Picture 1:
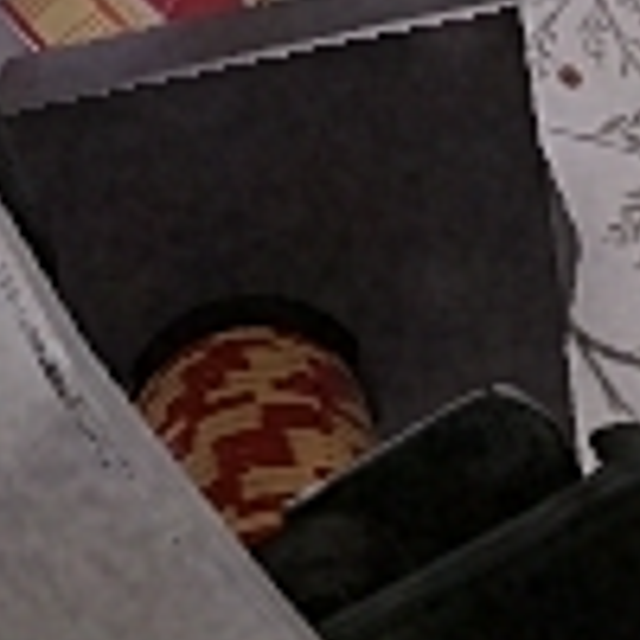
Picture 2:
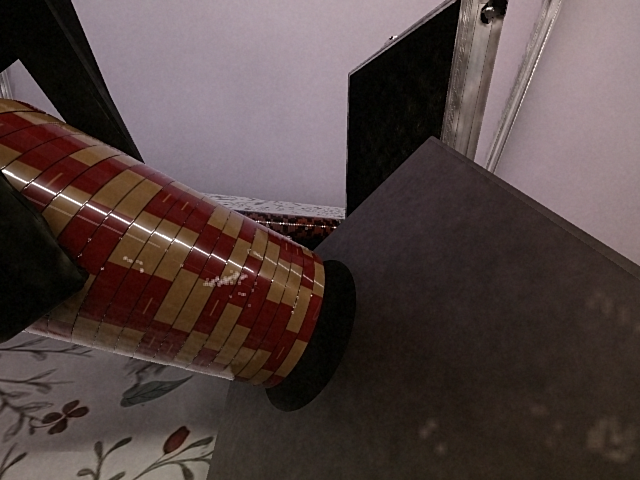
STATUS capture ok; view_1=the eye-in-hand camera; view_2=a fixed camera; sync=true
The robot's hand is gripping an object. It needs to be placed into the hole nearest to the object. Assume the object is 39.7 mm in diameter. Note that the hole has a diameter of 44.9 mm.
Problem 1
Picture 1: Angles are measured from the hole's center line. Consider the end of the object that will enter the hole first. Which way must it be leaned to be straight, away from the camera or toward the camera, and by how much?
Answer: Away from the camera, 4°

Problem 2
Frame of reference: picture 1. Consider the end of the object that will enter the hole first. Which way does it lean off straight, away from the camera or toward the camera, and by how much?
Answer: Toward the camera, 4°

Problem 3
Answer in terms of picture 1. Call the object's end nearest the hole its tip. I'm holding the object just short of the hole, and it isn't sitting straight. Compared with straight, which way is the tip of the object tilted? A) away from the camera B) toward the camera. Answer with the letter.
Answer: B

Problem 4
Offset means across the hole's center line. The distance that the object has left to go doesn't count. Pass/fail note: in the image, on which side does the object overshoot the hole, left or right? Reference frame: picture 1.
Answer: Left
